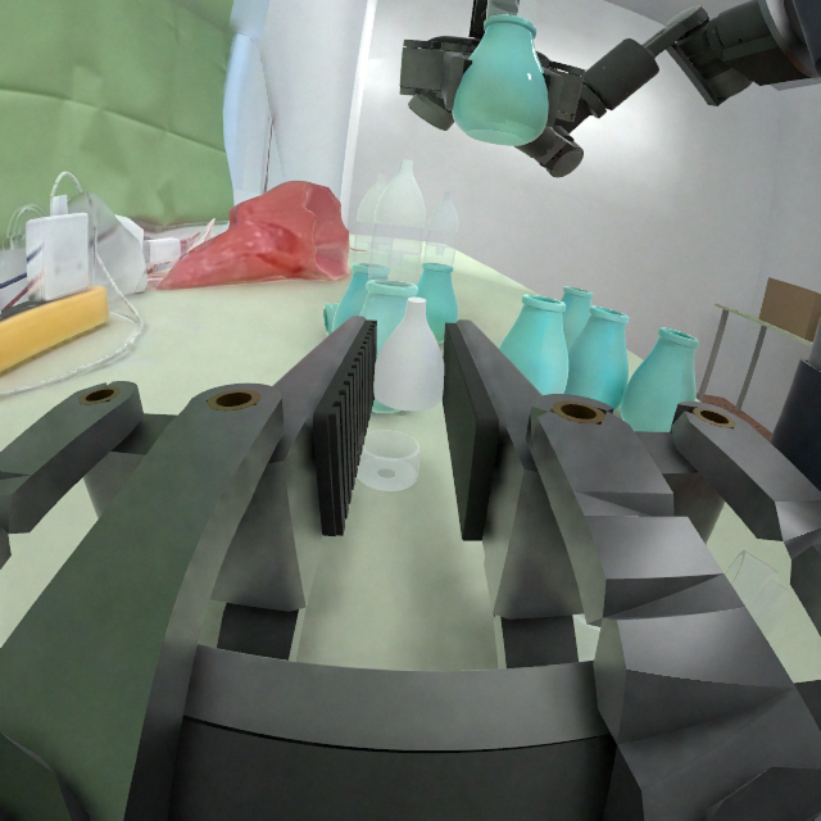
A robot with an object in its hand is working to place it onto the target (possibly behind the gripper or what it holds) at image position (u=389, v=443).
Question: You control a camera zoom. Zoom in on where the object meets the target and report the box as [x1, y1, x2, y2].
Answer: [290, 240, 560, 510]
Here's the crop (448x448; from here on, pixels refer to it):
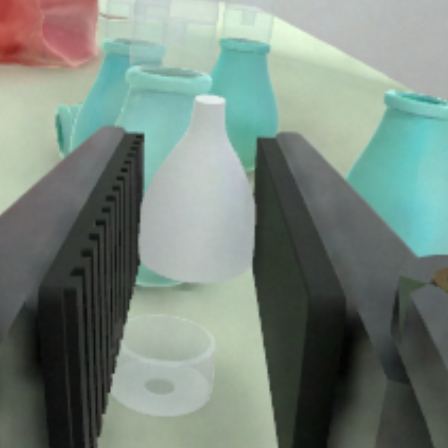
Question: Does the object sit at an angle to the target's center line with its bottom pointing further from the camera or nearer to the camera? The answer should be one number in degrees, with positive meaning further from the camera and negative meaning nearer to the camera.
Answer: 7.3
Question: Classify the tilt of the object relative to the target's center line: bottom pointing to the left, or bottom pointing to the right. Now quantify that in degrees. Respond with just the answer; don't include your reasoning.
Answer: 1.2° right
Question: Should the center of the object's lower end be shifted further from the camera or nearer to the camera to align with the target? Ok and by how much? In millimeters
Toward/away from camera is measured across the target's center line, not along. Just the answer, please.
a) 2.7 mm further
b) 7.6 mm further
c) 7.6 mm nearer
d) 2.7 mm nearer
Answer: b
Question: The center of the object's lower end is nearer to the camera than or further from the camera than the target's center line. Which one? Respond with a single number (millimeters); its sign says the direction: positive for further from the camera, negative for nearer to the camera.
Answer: -7.6
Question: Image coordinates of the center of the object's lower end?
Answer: (195, 251)
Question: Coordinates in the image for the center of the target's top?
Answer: (164, 337)
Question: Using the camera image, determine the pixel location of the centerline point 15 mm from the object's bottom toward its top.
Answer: (203, 167)
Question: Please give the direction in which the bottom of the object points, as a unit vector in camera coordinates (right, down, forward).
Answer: [-0.09, 0.84, 0.53]
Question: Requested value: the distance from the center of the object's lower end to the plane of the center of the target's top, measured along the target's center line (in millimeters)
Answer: 20.8
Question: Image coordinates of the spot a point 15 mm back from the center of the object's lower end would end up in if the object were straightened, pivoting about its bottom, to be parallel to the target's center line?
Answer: (206, 163)
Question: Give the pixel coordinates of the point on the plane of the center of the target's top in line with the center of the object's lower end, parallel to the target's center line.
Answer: (181, 360)
